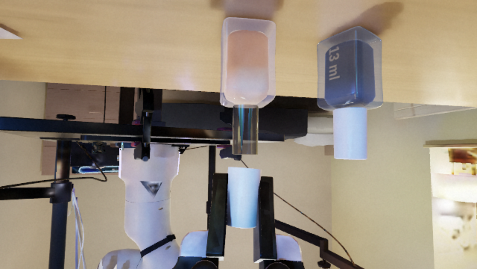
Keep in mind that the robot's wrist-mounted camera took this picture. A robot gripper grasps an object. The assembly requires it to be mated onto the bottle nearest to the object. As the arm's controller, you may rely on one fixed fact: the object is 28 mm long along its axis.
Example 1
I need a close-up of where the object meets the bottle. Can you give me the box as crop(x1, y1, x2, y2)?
crop(180, 140, 300, 260)
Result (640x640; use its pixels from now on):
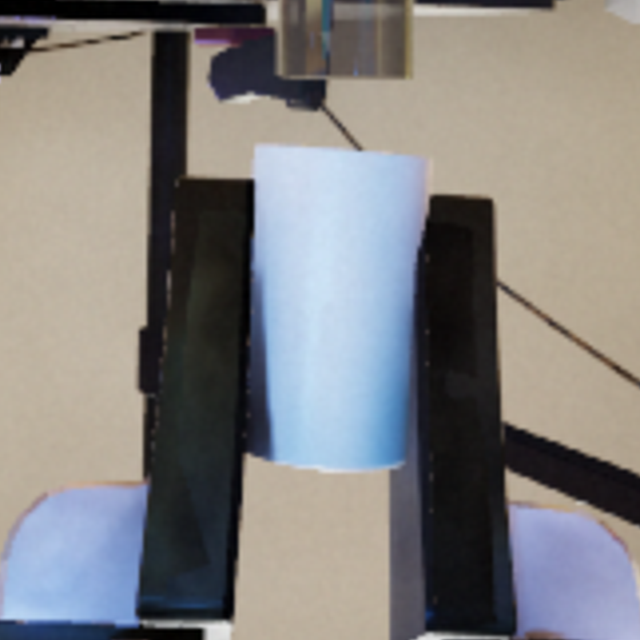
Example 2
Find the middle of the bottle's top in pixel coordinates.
(345, 77)
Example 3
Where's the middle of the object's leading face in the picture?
(344, 151)
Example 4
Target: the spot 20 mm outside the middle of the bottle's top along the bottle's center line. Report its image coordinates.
(343, 287)
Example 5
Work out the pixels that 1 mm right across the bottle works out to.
10.3
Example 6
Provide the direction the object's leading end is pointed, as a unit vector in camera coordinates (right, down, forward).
[0.08, -0.98, 0.17]
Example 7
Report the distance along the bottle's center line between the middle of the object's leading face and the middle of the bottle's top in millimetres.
7.1 mm
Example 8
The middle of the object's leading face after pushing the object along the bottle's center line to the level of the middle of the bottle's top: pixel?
(345, 78)
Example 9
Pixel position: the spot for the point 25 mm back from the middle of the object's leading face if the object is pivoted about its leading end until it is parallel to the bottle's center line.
(340, 417)
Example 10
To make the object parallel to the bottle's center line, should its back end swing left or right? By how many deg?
Right, 3°
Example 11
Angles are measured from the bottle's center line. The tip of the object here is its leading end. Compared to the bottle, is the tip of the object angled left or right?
Right.
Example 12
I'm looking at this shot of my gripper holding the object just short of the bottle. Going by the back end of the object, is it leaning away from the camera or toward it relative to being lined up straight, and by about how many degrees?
Toward the camera, 6°
